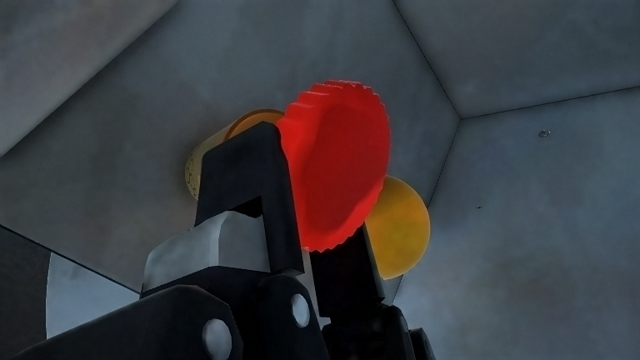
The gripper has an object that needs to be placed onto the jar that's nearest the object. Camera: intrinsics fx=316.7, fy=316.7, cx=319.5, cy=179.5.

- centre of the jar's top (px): (275, 166)
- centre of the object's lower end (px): (326, 165)
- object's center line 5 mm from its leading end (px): (338, 169)
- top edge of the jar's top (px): (268, 108)
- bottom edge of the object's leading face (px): (315, 240)
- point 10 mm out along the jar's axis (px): (290, 164)
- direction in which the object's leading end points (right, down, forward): [-0.74, -0.27, 0.62]
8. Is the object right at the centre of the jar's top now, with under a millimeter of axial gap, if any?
no
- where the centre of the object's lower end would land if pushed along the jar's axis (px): (270, 171)
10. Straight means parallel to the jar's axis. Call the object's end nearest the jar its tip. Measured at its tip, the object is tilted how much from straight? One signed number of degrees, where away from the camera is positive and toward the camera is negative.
-8°
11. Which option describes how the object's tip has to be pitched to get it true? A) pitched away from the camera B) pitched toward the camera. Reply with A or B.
A
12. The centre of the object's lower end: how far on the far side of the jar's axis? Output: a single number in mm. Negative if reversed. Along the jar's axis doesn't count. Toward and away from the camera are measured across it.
-2.6
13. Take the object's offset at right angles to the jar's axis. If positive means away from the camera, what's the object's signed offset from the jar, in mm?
-2.6 mm
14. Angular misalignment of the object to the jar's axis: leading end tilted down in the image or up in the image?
up
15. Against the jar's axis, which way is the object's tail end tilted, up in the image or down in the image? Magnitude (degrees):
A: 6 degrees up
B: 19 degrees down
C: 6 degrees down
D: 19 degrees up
B
